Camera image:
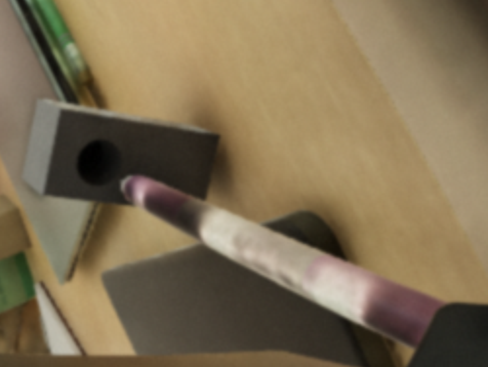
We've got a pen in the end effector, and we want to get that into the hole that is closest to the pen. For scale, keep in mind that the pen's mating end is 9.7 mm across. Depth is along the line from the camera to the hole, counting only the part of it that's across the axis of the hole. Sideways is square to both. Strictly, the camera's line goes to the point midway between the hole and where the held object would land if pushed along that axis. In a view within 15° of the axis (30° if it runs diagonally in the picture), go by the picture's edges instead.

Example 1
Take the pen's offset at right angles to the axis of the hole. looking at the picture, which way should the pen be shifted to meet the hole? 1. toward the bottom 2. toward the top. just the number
2
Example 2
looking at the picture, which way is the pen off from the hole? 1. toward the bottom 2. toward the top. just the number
1
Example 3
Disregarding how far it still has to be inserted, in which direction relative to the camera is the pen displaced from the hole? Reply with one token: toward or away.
away
